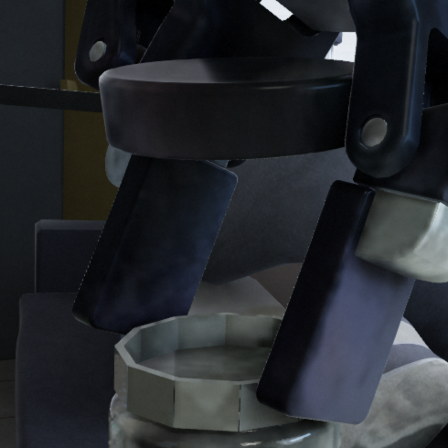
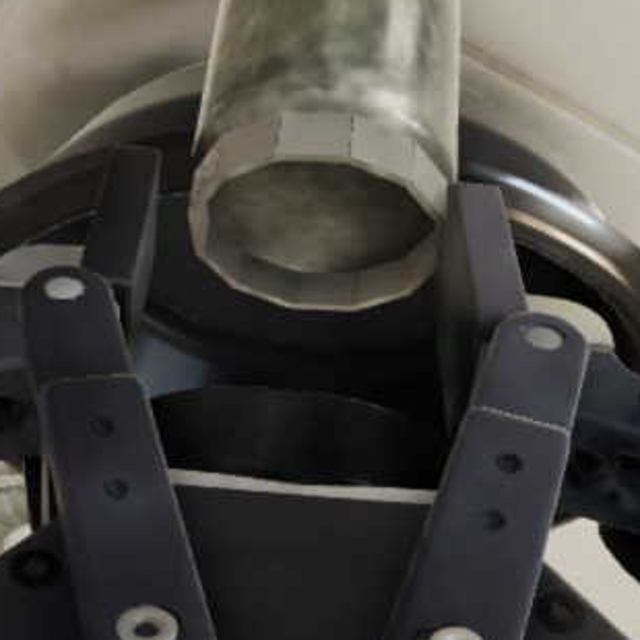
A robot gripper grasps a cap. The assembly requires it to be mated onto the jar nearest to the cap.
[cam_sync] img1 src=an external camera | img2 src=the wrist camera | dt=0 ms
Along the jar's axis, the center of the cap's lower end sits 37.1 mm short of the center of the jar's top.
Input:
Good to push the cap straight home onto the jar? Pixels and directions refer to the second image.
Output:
Not yet. Tilt the cap's back end 9 degrees toward the camera, pivoting on its leading end. Shift the cap 1.6 mm right and 2.9 mm away from the camera. Then push it straight on.
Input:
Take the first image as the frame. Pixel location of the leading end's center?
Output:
[245, 133]
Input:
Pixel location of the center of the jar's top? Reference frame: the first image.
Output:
[231, 344]
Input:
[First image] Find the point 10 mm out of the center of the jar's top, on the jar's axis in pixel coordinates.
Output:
[233, 289]
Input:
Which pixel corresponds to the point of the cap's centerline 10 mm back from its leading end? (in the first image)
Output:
[241, 74]
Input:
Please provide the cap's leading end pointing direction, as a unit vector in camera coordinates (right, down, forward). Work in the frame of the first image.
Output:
[0.00, 0.95, 0.32]
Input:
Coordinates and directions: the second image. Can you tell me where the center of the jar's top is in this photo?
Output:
[317, 238]
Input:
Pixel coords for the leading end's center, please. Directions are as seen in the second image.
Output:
[284, 450]
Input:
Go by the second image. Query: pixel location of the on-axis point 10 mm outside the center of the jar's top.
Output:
[311, 293]
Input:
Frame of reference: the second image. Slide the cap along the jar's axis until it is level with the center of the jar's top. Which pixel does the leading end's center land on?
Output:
[307, 225]
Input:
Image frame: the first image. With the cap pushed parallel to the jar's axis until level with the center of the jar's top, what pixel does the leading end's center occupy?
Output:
[237, 338]
